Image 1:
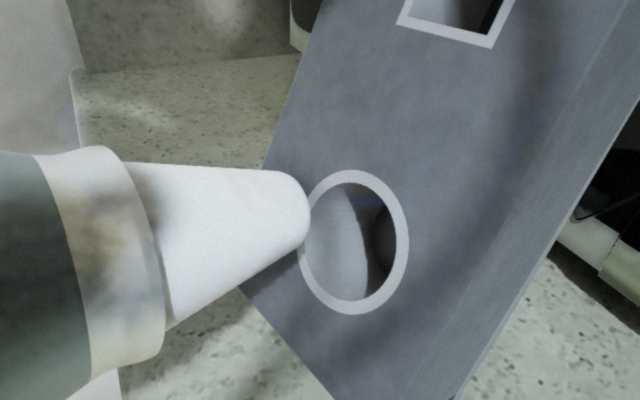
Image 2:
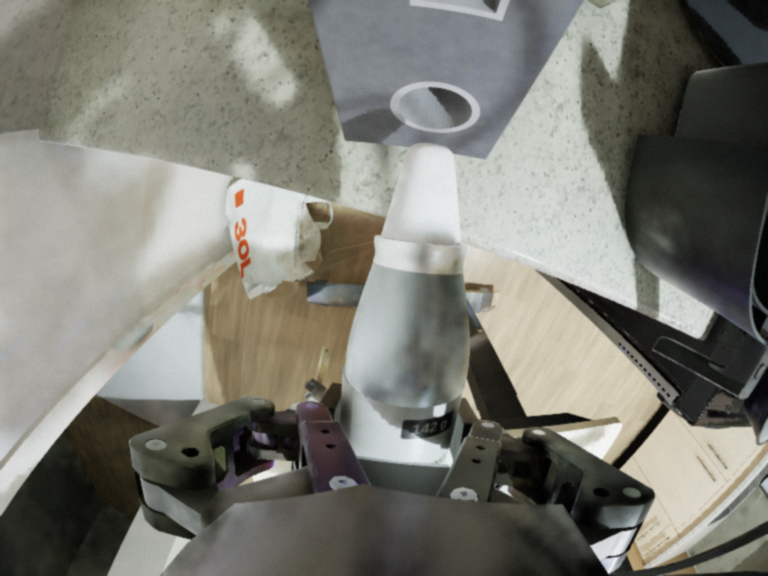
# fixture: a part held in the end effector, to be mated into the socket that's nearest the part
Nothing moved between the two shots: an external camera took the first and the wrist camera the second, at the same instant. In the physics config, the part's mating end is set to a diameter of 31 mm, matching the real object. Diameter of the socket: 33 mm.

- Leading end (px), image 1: (292, 208)
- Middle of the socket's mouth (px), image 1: (345, 241)
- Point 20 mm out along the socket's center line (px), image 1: (294, 242)
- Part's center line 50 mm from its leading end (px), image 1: (36, 275)
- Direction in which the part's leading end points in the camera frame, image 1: [0.74, -0.19, 0.65]
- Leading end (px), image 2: (431, 146)
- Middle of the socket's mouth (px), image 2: (434, 109)
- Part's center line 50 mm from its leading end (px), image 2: (417, 271)
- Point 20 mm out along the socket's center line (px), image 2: (431, 147)
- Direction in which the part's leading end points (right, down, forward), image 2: [0.10, -0.97, -0.21]
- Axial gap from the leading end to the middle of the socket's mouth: 24.5 mm
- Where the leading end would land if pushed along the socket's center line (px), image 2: (435, 98)
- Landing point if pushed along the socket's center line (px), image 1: (356, 212)
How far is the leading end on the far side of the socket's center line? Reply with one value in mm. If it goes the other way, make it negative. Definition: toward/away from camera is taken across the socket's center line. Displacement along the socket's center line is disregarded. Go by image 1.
-3.7
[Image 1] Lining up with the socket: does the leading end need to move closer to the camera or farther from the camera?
Farther
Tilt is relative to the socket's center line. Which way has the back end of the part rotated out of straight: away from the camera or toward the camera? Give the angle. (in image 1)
Away from the camera, 7°
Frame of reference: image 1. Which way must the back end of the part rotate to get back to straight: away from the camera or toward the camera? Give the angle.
Toward the camera, 7°
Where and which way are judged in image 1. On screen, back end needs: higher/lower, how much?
Higher, 14°
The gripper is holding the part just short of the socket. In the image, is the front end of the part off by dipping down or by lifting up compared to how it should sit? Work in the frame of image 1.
up
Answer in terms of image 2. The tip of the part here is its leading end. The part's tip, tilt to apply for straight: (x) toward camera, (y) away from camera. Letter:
y
